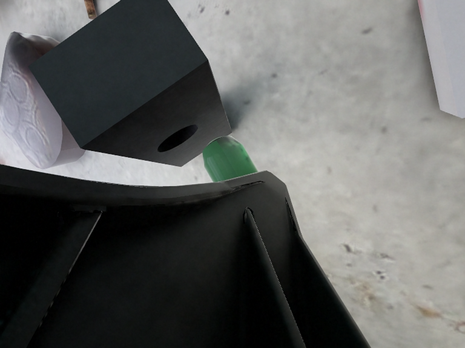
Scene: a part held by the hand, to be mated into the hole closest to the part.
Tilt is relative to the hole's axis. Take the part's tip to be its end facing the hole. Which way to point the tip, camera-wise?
Toward the camera.

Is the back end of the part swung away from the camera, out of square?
No

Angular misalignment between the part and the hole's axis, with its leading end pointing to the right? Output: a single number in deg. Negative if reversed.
4
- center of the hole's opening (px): (178, 138)
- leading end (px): (214, 141)
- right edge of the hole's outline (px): (198, 125)
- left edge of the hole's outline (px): (158, 151)
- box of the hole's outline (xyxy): [157, 124, 198, 152]
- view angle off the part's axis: 73°
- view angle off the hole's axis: 75°
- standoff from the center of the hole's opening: 10 mm
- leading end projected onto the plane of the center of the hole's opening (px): (202, 122)
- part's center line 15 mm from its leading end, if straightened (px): (234, 170)
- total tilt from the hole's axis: 7°
